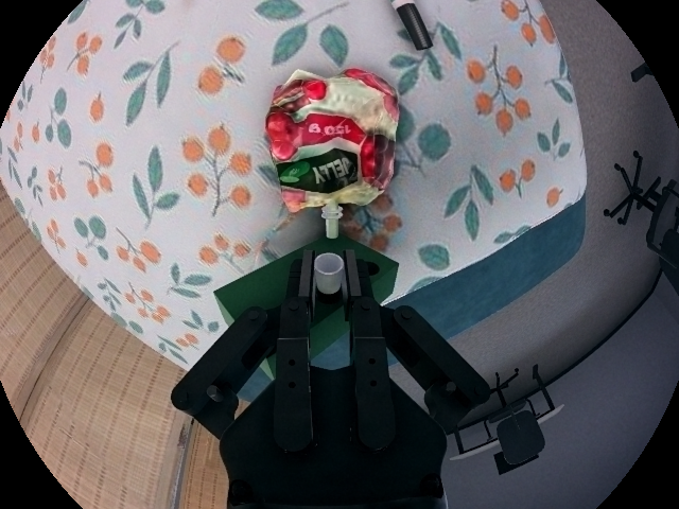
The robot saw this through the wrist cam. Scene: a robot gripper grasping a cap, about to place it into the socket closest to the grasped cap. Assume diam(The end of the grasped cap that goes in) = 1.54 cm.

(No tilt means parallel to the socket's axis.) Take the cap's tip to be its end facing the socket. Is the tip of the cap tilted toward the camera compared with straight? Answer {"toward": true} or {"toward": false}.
{"toward": false}
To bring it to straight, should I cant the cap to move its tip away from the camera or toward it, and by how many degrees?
Tip toward the camera, 10°
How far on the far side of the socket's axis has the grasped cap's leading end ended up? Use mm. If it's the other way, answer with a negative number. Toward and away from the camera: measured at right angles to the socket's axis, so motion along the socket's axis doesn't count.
-2.0
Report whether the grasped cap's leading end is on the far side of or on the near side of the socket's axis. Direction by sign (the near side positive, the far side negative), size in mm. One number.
2.0
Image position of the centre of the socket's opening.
[329, 294]
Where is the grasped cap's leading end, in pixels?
[328, 285]
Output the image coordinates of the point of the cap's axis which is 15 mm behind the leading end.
[328, 269]
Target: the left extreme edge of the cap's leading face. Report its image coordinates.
[316, 285]
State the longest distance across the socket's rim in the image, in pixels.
25
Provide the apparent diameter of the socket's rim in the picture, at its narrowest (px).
17
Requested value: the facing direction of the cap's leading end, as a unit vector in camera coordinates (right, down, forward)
[-0.03, 0.71, 0.70]
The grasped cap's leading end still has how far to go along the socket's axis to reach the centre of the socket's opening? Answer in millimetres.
9.5 mm
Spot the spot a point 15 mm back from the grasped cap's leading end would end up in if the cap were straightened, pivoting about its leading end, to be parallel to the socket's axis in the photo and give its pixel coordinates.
[328, 266]
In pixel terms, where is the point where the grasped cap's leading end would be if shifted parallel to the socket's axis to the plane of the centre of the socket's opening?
[328, 296]
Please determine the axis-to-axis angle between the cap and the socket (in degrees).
10
